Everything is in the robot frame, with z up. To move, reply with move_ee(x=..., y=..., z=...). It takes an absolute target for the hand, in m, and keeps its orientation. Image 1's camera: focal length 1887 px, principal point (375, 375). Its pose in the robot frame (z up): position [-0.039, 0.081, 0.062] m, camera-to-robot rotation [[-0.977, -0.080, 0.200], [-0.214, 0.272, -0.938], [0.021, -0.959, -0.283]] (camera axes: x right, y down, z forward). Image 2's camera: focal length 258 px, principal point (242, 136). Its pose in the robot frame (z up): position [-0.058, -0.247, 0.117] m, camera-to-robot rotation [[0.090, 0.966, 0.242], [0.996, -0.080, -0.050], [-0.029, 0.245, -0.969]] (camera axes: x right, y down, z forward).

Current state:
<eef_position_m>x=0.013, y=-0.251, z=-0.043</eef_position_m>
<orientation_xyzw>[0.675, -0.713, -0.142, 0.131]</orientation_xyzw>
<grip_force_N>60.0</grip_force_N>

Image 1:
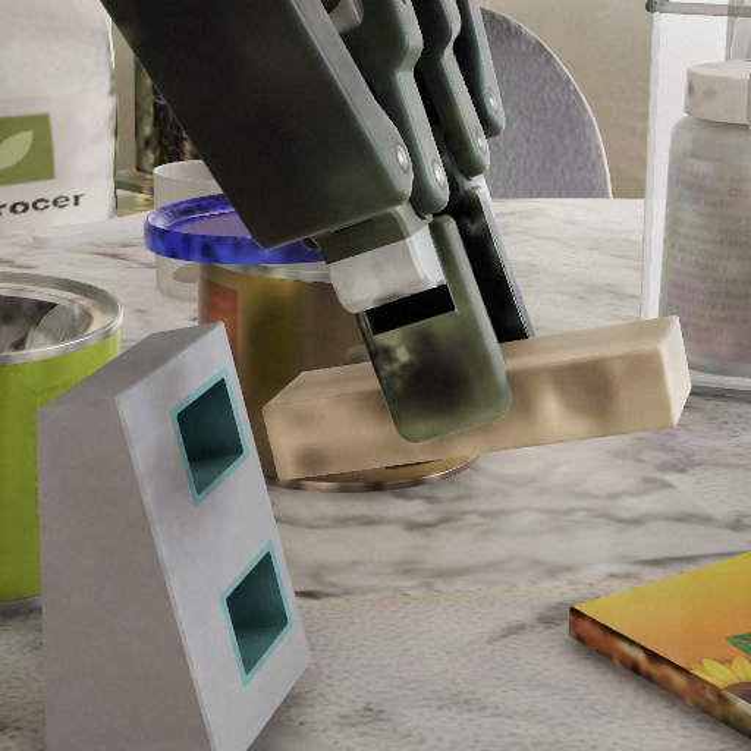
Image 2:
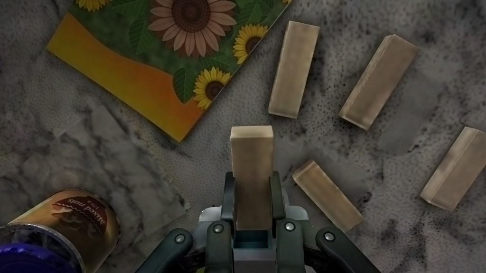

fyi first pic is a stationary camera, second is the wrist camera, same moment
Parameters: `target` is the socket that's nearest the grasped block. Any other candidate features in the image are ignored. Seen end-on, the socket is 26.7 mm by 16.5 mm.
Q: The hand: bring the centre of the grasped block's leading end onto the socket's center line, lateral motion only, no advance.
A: move_ee(x=0.013, y=-0.254, z=-0.043)

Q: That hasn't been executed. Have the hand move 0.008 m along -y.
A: move_ee(x=0.013, y=-0.259, z=-0.043)
